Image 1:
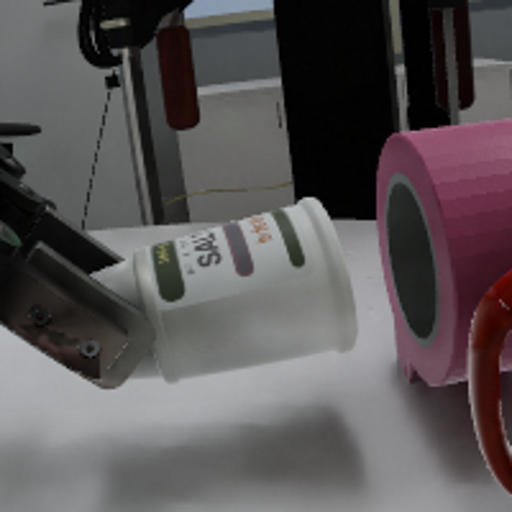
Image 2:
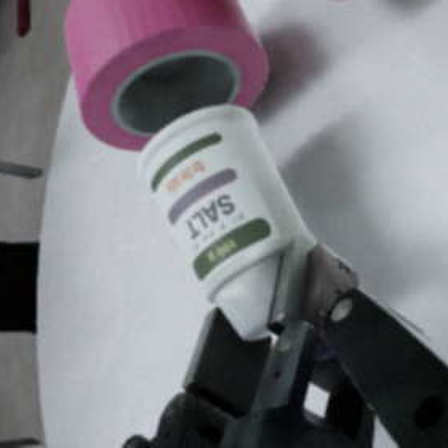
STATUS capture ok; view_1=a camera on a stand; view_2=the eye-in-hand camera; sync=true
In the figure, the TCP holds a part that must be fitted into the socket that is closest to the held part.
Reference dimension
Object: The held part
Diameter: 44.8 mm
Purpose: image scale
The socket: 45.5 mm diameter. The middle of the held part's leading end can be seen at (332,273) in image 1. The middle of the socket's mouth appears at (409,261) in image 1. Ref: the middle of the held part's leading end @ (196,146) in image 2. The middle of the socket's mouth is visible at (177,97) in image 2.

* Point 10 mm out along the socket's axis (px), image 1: (375,266)
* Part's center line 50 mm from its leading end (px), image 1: (156,318)
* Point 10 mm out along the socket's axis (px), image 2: (185,118)
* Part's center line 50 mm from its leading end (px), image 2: (262,270)
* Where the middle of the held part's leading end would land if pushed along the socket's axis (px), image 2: (178,96)
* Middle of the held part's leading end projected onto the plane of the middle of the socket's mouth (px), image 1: (410,260)
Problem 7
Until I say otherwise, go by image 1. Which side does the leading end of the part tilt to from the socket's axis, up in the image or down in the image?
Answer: Up
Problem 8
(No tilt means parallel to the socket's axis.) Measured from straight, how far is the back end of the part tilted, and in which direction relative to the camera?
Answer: 2.5°, toward the camera
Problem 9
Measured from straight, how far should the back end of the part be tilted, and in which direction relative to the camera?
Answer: 2.5°, away from the camera
